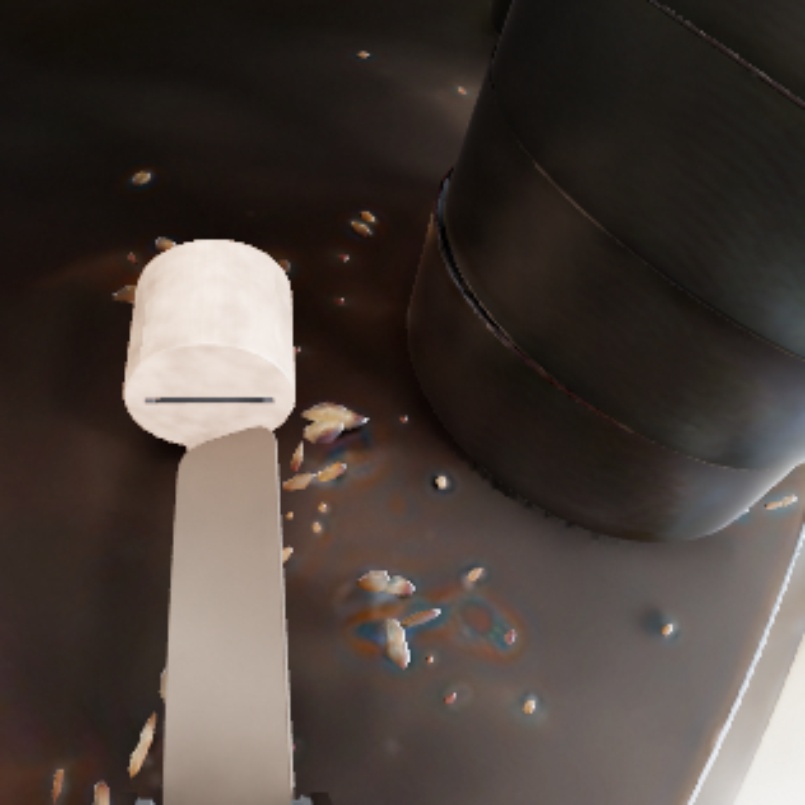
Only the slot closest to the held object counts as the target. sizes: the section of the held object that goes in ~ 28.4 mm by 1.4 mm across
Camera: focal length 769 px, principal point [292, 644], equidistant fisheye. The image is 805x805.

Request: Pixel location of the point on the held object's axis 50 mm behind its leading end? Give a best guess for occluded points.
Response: [224, 599]
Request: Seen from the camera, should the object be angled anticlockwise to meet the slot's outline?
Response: No
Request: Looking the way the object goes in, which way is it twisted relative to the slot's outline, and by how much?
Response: Counterclockwise, 26.0°
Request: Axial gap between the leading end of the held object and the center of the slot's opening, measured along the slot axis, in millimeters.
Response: 10 mm
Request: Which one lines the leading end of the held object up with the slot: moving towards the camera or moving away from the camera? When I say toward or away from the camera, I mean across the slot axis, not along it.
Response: towards
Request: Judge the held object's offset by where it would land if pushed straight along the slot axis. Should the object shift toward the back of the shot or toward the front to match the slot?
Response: Toward the front
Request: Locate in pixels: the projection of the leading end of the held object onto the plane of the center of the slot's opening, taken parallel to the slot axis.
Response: [226, 406]
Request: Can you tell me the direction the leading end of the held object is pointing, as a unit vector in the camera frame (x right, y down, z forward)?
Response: [-0.04, -0.89, 0.45]
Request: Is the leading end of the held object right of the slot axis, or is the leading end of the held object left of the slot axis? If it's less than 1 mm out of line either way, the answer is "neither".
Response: right
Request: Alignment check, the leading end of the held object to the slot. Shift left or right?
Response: left
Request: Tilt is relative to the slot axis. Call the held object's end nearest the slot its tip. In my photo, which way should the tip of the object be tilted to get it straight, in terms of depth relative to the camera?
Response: Toward the camera
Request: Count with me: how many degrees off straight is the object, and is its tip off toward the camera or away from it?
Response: 6.8 degrees, away from the camera.
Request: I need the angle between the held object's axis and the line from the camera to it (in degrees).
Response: 47.8 deg
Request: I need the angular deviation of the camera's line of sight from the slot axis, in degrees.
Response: 52.0 deg
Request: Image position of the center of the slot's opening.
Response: [209, 400]
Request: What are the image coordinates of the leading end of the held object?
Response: [226, 436]
